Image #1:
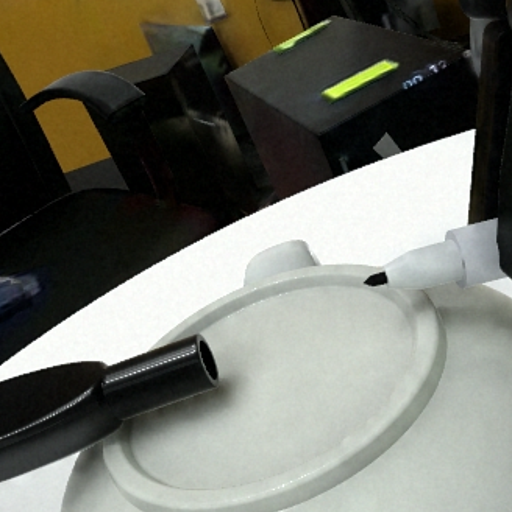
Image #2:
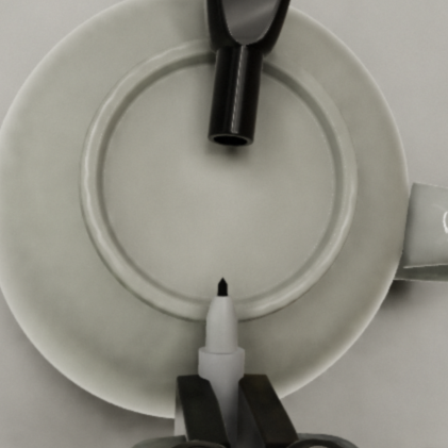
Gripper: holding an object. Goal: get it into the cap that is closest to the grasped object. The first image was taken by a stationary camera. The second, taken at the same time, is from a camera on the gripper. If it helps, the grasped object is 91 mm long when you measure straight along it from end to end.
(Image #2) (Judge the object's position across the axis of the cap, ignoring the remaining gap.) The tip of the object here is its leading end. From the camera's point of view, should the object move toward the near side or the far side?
Toward the far side.

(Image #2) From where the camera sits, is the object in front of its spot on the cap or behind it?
in front

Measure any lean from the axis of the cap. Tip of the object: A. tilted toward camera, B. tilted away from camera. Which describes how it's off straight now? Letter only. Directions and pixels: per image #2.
A
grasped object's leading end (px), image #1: (362, 283)
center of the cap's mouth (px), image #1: (208, 360)
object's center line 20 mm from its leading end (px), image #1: (478, 253)
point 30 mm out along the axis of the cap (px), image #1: (371, 301)
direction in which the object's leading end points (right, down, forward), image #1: [-0.97, 0.25, 0.00]
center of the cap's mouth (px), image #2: (230, 140)
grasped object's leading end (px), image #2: (222, 277)
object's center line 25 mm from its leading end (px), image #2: (220, 389)
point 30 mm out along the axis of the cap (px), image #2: (214, 278)
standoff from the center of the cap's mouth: 29.7 mm
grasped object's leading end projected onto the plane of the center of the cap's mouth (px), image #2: (239, 137)
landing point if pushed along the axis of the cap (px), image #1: (200, 342)

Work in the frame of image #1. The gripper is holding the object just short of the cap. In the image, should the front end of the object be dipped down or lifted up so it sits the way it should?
down

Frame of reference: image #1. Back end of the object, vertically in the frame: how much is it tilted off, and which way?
5.5°, down
